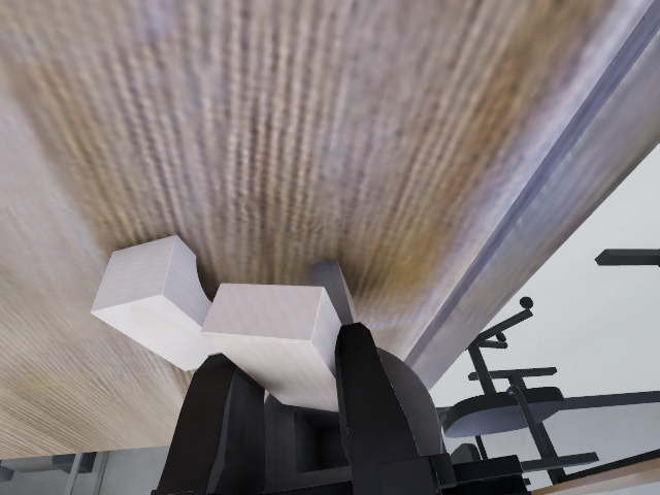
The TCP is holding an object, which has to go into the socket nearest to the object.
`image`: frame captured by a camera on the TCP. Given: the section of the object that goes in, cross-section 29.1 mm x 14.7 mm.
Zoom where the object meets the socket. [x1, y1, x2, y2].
[190, 235, 450, 495]
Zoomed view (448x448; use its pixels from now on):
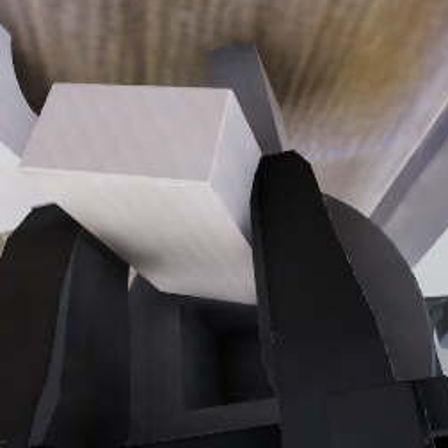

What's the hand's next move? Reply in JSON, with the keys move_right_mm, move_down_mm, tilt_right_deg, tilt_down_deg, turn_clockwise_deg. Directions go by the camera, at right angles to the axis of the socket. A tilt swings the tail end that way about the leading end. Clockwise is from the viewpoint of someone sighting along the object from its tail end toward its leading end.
{"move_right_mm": 6.4, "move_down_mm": 14.3, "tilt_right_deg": 0, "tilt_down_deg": 0, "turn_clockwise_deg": -17}

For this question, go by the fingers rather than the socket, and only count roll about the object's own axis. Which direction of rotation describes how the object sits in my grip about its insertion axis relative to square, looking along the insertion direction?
Clockwise

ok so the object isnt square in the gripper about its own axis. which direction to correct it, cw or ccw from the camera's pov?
ccw
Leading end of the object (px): x=231, y=264
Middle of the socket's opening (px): x=264, y=339
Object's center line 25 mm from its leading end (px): x=196, y=221
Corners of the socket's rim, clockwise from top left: x=179, y=301, x=339, y=272, x=361, y=383, x=183, y=411
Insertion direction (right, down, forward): [0.24, 0.61, 0.76]
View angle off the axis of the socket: 16°
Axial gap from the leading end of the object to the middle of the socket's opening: 2.0 mm
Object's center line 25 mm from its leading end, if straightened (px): x=196, y=222
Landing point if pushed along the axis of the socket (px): x=233, y=267
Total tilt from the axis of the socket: 0°
